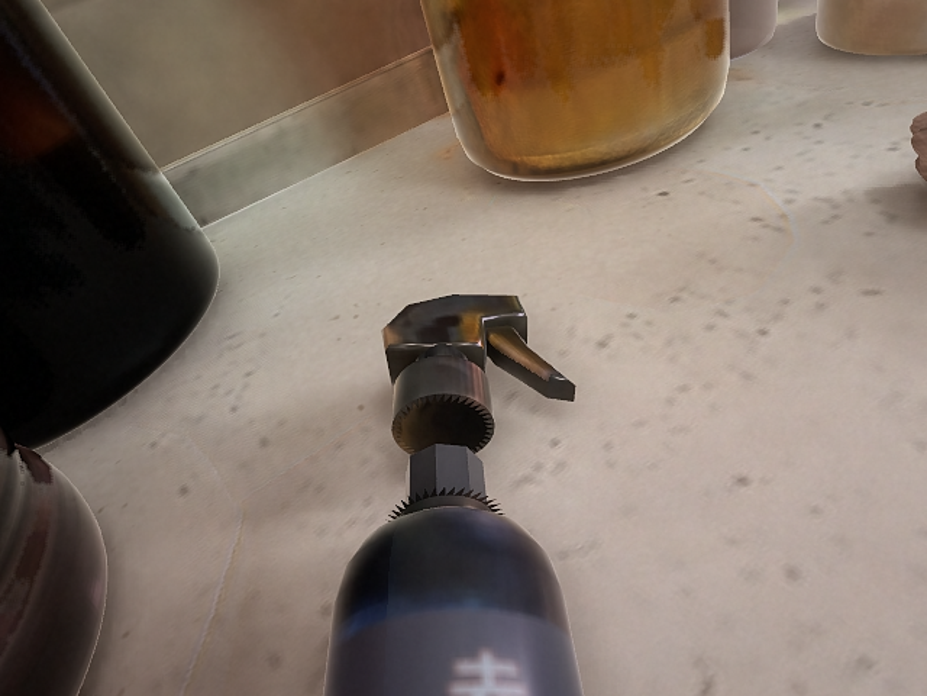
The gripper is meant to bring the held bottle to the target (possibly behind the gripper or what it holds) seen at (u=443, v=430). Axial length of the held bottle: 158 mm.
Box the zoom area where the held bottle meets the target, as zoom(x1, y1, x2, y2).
zoom(290, 216, 770, 696)
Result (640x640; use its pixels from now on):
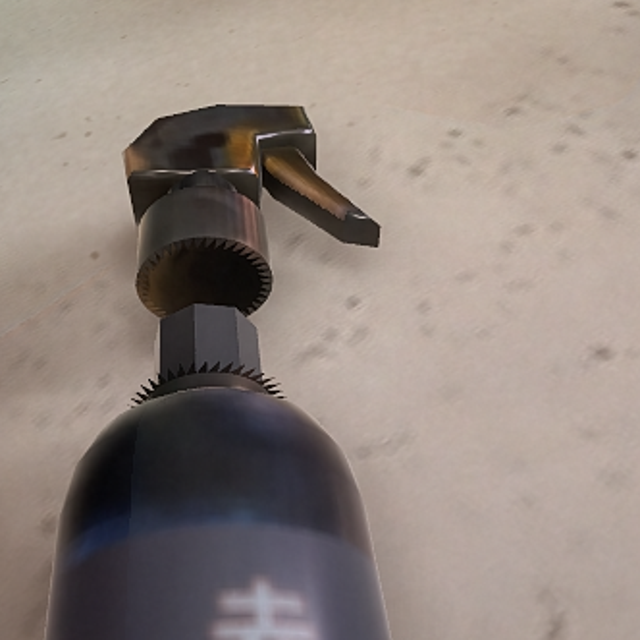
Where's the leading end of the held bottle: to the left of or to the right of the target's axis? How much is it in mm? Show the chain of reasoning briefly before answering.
Leading end at [205, 336], target at [204, 285]
Gap along the axis ≈ 14.5 mm
Pushed straight in, it lands at [203, 281]
Its miss has a component of 0.7 px to the left
Scale that way ≈ 4.65 px/mm
Offset = 0.7 / 4.65 = 0.2 mm
Answer: Left, 0.2 mm
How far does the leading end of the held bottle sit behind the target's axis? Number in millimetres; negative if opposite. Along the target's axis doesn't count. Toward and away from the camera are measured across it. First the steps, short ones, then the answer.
Leading end at [205, 336], target at [204, 285]
Gap along the axis ≈ 14.5 mm
Pushed straight in, it lands at [203, 281]
Its miss has a component of 4.8 px toward the viewer
Scale that way ≈ 3.08 px/mm
Offset = 4.8 / 3.08 = 1.6 mm
Answer: -1.6
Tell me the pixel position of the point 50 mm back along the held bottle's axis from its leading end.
[216, 609]
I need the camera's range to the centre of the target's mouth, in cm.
16.3 cm
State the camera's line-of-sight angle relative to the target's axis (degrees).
49°
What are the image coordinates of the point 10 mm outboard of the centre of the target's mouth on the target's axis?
[205, 323]
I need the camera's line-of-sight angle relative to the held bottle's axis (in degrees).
53°
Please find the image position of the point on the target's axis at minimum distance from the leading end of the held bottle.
[206, 341]
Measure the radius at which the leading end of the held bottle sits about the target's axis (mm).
1.6 mm
